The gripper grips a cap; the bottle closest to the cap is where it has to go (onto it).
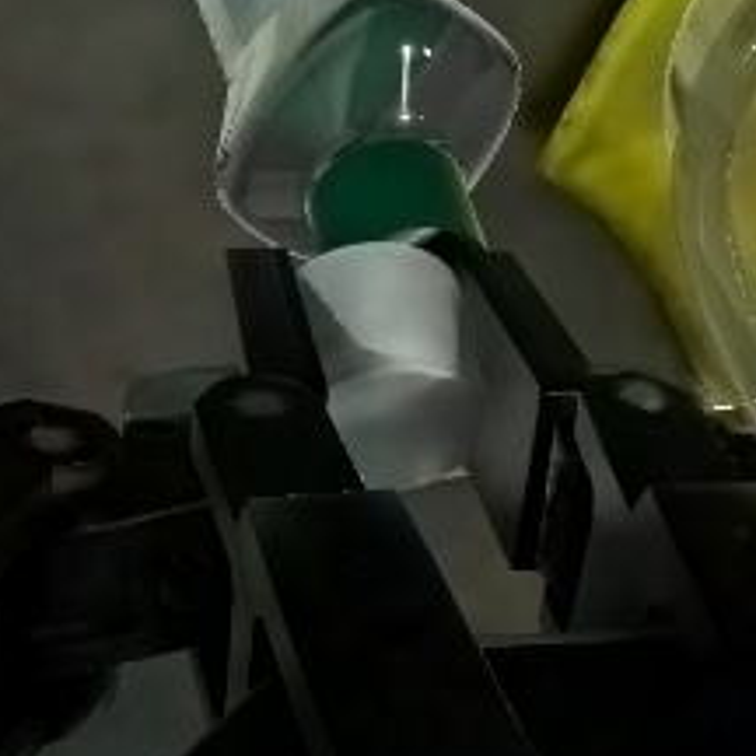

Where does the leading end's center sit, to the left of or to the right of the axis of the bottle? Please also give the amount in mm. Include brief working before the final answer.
Leading end at (364, 310), bottle at (411, 287)
Gap along the axis ≈ 4.4 mm
Pushed straight on, it lands at (358, 285)
Its miss has a component of 50.5 px to the left
Scale that way ≈ 8.37 px/mm
Offset = 50.5 / 8.37 = 6.0 mm
=> Left, 6.0 mm

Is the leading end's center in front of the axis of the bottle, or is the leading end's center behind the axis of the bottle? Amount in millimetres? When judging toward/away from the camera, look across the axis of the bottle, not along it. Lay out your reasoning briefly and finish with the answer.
Leading end at (364, 310), bottle at (411, 287)
Gap along the axis ≈ 4.4 mm
Pushed straight on, it lands at (358, 285)
Its miss has a component of 14.8 px toward the viewer
Scale that way ≈ 6.04 px/mm
Offset = 14.8 / 6.04 = 2.5 mm
=> In front, 2.5 mm

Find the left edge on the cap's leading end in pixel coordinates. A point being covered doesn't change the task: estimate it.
(269, 332)

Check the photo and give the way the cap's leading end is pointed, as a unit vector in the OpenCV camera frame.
[-0.04, -0.69, 0.72]

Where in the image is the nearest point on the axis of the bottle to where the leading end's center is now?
(418, 312)

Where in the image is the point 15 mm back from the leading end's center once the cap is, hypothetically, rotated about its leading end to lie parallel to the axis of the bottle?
(386, 404)
